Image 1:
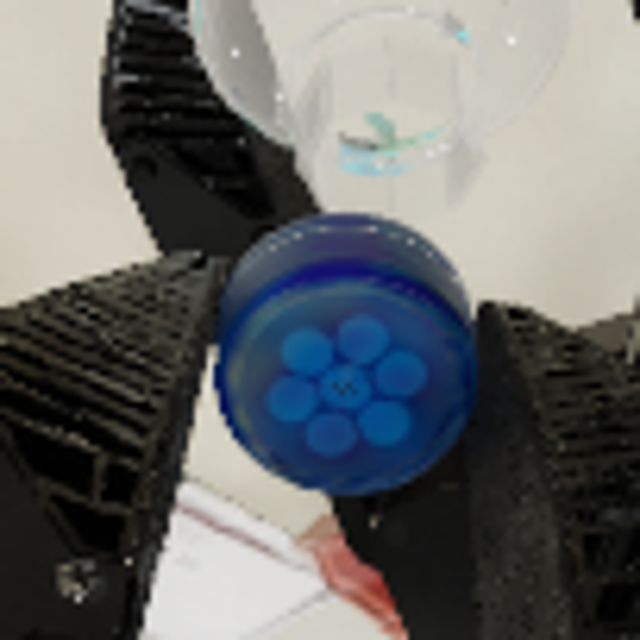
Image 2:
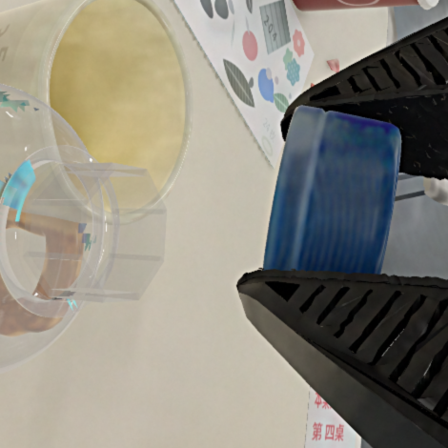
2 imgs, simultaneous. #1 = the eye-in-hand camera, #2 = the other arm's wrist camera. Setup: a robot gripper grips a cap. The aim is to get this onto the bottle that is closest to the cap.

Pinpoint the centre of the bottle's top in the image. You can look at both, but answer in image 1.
(392, 166)
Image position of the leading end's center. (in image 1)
(345, 328)
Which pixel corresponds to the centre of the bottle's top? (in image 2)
(126, 232)
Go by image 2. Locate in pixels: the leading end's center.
(281, 200)
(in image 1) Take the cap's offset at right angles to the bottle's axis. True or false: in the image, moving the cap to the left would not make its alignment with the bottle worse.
False
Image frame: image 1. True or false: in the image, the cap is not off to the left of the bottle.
False
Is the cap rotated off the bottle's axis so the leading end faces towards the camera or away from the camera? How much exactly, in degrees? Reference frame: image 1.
Away, 25°
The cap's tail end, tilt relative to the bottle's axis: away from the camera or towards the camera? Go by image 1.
Towards
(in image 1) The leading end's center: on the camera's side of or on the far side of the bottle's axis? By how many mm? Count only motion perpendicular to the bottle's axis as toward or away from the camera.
0 mm
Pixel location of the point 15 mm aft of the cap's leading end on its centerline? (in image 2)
(374, 217)
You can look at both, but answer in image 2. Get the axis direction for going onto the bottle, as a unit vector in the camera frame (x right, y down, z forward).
[-0.85, 0.03, 0.52]
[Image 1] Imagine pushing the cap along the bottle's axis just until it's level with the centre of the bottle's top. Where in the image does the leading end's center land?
(342, 165)
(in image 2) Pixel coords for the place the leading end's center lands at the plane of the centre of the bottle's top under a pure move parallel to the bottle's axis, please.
(137, 199)
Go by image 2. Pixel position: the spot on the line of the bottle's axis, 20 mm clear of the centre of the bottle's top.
(221, 236)
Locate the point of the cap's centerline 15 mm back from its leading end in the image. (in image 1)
(346, 381)
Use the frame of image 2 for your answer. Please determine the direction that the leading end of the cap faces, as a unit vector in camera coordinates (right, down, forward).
[-0.97, -0.17, 0.17]
